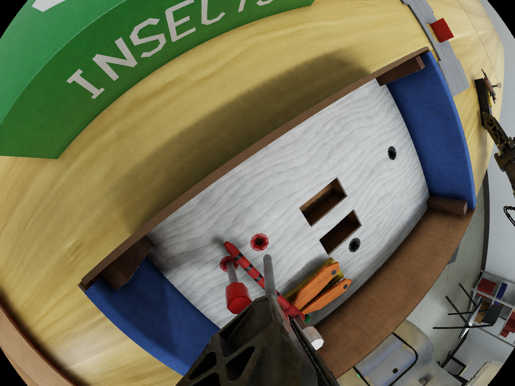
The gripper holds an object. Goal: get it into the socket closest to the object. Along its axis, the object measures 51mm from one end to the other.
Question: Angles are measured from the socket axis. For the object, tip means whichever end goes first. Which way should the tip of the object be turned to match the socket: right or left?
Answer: Left
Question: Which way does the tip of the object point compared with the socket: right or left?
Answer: Right
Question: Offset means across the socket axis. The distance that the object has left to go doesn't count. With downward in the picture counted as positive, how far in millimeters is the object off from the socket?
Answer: +2.0 mm
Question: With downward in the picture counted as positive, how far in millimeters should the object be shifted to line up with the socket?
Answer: -2.0 mm
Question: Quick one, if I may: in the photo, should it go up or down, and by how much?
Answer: Up, 2.0 mm
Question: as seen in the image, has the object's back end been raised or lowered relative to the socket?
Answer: it's been lowered.
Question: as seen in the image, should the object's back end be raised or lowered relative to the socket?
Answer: it should be raised.
